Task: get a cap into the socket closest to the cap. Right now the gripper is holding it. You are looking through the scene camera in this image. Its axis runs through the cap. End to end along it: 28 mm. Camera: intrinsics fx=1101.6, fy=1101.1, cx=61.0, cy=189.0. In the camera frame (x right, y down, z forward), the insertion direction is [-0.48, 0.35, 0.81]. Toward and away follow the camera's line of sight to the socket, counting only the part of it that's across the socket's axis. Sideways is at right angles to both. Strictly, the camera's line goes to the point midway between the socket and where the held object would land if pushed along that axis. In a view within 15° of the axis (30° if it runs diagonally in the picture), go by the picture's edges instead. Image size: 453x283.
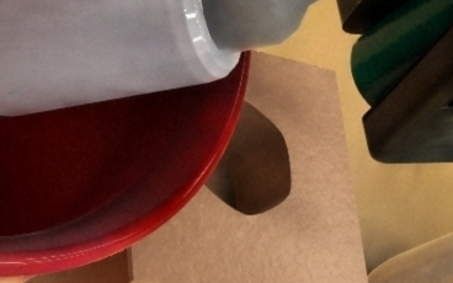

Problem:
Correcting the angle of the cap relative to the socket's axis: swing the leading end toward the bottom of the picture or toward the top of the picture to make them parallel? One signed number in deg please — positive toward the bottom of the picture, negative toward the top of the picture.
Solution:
1
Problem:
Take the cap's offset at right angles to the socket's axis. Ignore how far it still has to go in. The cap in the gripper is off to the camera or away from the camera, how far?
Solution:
Away from the camera, 7.6 mm.
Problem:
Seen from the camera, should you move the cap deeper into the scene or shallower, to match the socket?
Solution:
Shallower
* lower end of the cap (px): [385, 78]
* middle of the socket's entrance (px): [241, 154]
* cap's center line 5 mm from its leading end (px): [408, 64]
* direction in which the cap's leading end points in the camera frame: [-0.50, 0.34, 0.80]
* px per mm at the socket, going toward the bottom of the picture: 5.6
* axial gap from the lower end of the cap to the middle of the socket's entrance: 29.0 mm
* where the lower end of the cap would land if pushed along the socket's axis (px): [271, 146]
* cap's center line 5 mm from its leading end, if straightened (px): [407, 64]
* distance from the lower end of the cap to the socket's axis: 7.7 mm
